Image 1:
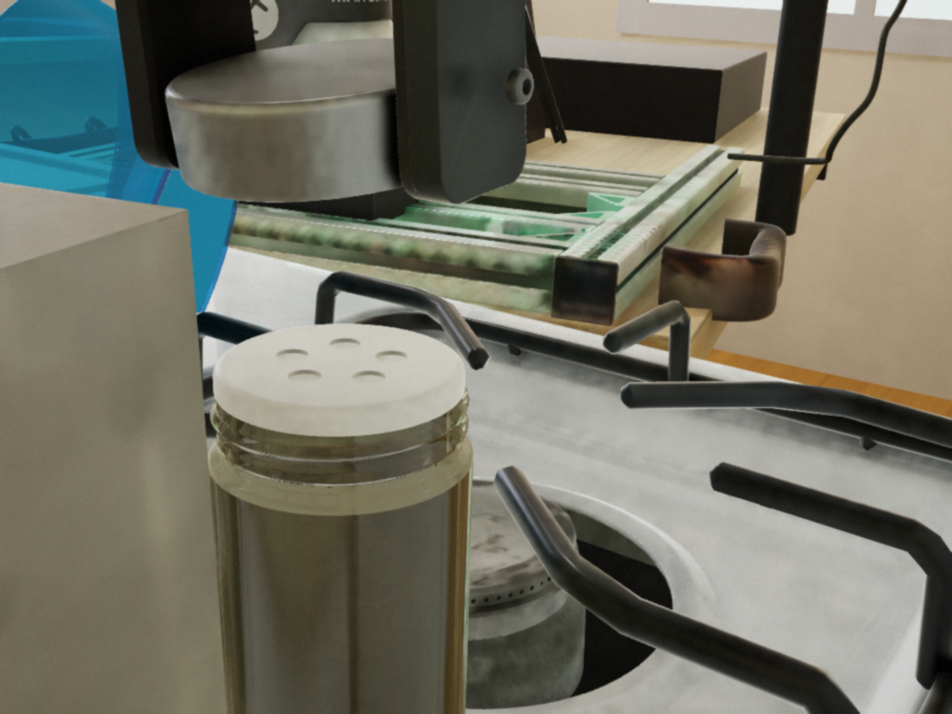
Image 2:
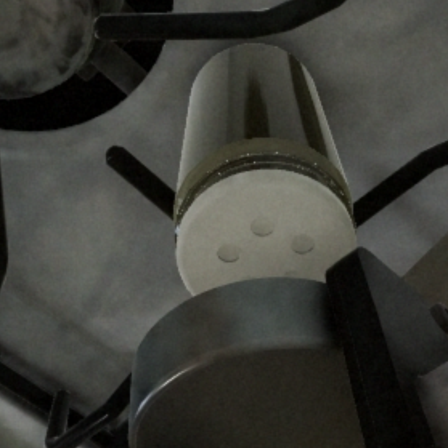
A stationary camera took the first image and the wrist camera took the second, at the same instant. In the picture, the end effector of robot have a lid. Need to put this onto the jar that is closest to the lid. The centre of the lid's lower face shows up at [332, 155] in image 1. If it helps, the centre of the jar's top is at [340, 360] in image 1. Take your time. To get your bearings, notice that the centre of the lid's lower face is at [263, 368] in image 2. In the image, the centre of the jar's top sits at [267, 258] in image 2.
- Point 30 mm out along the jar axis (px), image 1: [338, 170]
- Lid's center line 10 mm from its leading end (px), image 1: [323, 88]
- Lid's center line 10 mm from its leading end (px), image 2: [270, 419]
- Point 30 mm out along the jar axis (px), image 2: [276, 358]
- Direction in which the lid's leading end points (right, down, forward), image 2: [-0.11, -0.57, 0.81]
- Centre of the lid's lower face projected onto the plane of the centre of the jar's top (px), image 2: [256, 260]
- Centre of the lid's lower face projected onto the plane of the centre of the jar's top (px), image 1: [335, 355]

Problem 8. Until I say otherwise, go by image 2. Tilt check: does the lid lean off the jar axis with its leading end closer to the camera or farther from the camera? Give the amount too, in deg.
8° closer

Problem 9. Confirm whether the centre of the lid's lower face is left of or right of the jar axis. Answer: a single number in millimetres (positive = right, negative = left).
-2

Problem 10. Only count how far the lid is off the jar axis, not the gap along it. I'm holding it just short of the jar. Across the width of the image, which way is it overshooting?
To the left.

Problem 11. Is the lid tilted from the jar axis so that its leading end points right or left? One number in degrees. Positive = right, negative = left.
-4

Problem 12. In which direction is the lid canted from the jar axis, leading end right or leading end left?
Left
